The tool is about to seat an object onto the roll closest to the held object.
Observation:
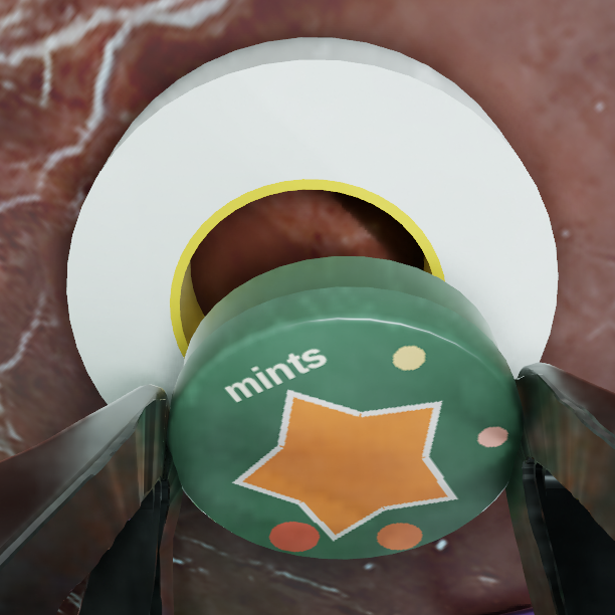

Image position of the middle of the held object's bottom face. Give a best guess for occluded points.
[338, 382]
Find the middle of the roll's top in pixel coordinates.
[306, 313]
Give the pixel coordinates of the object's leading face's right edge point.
[498, 375]
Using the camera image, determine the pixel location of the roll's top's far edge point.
[317, 501]
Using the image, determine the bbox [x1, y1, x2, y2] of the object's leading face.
[183, 252, 498, 484]
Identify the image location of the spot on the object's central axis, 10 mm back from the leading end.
[341, 430]
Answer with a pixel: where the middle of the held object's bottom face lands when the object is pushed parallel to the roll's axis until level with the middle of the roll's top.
[336, 361]
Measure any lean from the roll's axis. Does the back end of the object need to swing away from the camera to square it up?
No
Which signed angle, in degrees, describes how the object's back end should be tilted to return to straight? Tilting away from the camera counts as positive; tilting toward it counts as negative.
-11°
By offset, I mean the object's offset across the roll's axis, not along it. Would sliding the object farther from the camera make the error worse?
Yes
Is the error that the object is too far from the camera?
Yes
